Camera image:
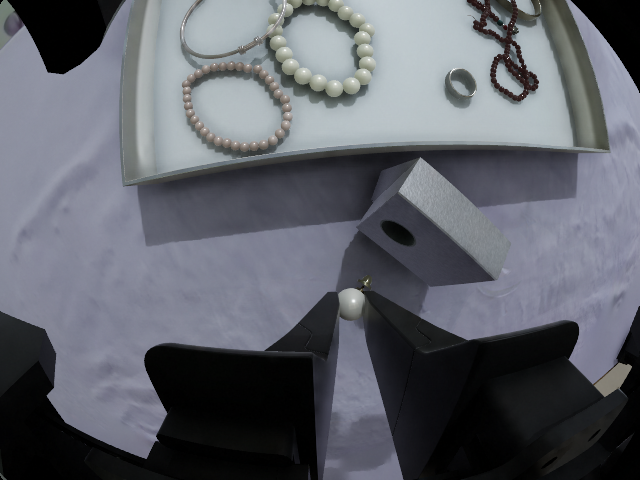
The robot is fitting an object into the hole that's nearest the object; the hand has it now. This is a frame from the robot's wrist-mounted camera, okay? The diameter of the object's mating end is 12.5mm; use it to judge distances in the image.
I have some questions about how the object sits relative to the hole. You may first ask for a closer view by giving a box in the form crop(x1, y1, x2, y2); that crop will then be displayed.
crop(310, 190, 450, 330)
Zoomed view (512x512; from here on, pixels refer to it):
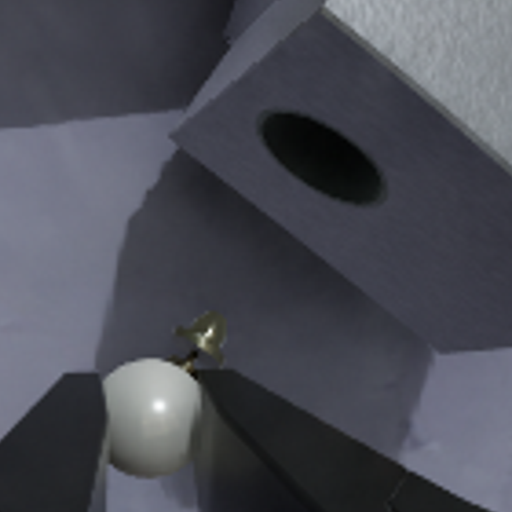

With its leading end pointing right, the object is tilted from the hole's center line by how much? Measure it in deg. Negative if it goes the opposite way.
0

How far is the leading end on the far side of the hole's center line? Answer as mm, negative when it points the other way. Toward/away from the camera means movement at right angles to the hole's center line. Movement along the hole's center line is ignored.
-3

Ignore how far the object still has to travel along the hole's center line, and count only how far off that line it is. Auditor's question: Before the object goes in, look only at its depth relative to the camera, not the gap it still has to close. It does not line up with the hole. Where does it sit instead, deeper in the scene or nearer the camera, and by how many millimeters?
Nearer the camera, 3 mm

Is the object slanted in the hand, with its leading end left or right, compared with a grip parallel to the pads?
Right
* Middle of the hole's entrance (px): (320, 159)
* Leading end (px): (220, 315)
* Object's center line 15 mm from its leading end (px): (144, 426)
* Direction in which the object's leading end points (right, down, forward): [0.58, -0.77, 0.26]
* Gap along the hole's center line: 24 mm
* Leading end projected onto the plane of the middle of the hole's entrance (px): (325, 151)
